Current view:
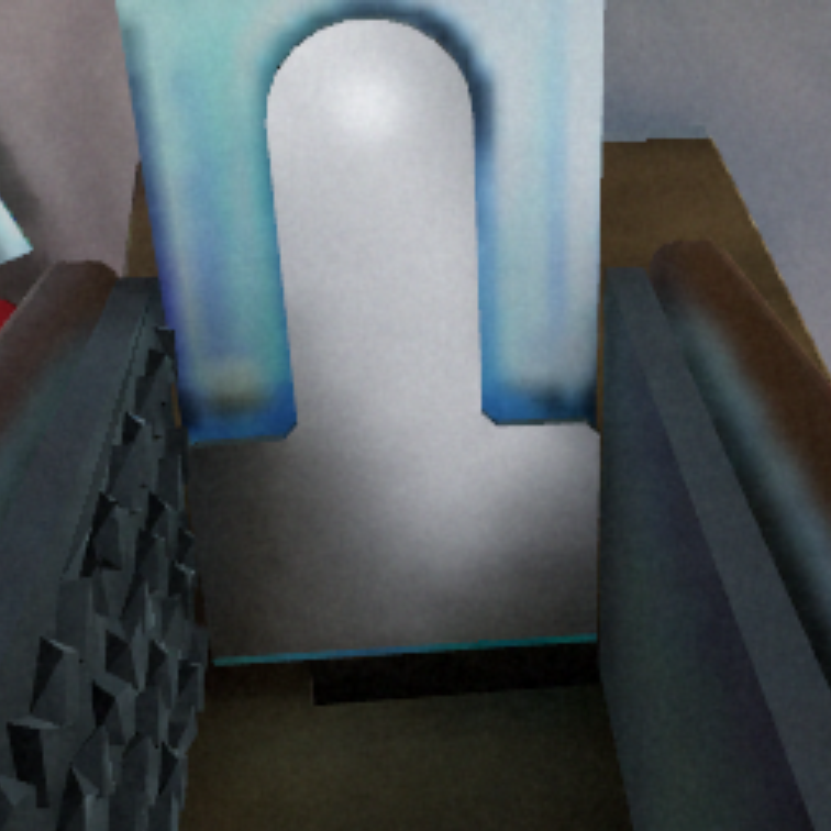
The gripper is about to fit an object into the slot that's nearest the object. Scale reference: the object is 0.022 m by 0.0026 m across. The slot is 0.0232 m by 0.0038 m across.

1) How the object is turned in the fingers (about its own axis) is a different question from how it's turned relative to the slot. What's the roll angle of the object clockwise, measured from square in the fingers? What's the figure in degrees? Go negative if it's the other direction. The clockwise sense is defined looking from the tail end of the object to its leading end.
-1

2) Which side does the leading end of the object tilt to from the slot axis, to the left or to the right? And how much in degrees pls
right, 1°

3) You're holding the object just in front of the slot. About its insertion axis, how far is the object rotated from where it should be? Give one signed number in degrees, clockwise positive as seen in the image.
+2°

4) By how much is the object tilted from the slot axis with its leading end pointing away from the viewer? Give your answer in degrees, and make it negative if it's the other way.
-1

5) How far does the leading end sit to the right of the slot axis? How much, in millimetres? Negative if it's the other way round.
-5.9

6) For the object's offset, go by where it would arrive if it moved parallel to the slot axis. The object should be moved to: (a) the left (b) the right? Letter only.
b

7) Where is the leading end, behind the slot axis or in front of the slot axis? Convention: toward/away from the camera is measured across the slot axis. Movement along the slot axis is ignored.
in front

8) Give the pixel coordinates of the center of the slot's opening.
[505, 668]

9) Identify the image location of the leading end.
[405, 648]

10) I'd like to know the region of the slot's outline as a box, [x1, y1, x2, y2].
[310, 632, 703, 706]

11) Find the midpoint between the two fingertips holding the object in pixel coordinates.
[393, 477]

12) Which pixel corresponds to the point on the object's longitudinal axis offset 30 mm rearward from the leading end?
[373, 175]

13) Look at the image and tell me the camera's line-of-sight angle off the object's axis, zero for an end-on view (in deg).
49°

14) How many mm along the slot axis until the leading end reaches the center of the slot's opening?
2.6 mm

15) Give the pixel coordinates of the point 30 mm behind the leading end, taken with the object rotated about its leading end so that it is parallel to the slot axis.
[382, 181]

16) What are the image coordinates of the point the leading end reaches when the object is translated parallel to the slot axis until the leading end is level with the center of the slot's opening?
[406, 681]
